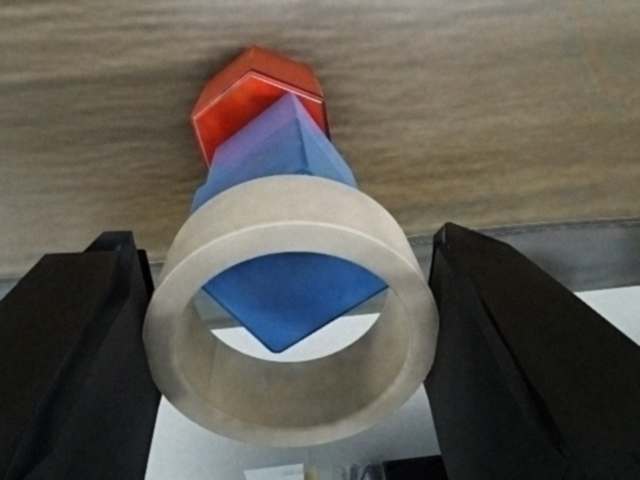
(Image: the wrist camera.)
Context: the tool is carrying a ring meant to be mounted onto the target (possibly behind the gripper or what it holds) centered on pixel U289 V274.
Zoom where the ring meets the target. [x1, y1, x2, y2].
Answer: [120, 0, 490, 370]
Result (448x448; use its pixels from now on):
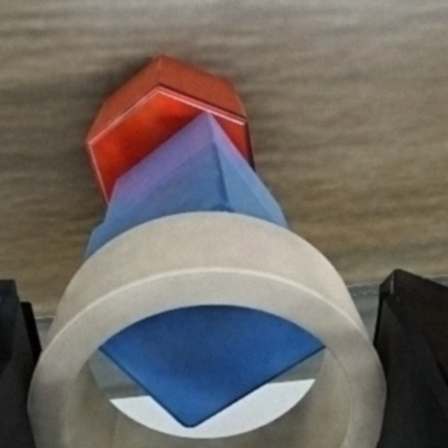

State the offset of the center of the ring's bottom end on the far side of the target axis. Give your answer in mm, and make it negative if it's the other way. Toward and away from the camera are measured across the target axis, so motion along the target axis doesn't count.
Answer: -2

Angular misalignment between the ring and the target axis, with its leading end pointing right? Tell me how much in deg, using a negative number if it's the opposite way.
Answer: +1

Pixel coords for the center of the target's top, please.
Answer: (204, 331)

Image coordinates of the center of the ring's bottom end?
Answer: (208, 348)

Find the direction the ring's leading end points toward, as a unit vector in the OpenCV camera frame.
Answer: [-0.08, -0.50, 0.86]

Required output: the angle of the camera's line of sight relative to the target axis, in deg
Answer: 34°

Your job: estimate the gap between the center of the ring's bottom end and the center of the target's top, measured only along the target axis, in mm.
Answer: 7 mm

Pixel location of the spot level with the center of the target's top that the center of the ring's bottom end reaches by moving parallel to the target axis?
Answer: (206, 319)
